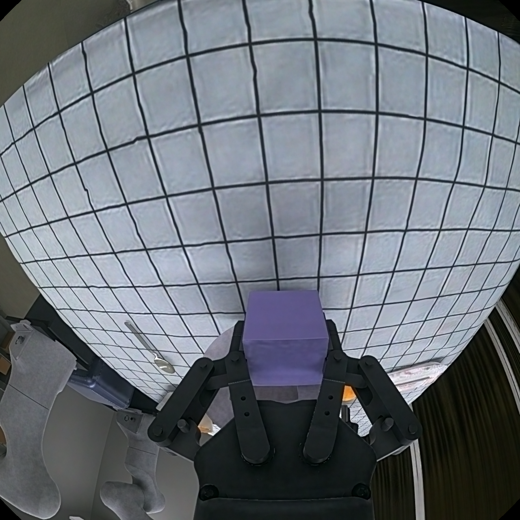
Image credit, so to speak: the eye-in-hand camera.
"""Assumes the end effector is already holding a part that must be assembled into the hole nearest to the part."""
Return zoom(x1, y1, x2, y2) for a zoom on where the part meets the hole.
zoom(200, 310, 390, 500)
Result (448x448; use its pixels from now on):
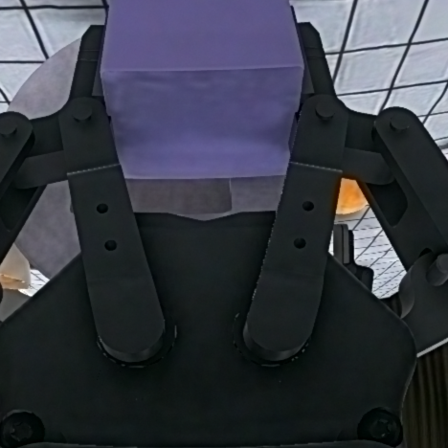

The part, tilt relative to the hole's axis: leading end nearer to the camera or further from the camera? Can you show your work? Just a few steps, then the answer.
Leading end at [201, 120]
50 mm back along its center line: [203, 3]
If it were straight, that would be at [192, 32]
The difference has a component of 28.7 px further from the camera
At about 3.09 px/mm, that's 28.7 / 3.09 = 9.3 mm
Its back end leans asin(9.3 / 50) = 11° that way, so its leading end points nearer to the camera
Answer: nearer

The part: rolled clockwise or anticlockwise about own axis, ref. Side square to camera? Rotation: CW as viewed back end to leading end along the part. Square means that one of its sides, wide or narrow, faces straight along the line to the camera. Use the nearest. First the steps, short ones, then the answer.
Across its leading end, its midline runs from [122, 120] to [279, 116]
Square to the camera, that would run from [123, 117] to [280, 119]
So it's rolled about 2° anticlockwise
Answer: anticlockwise

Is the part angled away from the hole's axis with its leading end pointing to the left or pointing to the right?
left

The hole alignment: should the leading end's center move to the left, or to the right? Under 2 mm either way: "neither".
left

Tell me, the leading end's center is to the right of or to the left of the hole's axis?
right
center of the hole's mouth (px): [151, 147]
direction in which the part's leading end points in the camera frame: [0.06, 0.88, 0.47]
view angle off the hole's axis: 25°
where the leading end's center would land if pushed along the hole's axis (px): [203, 139]
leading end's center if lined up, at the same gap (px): [146, 128]
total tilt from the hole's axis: 12°
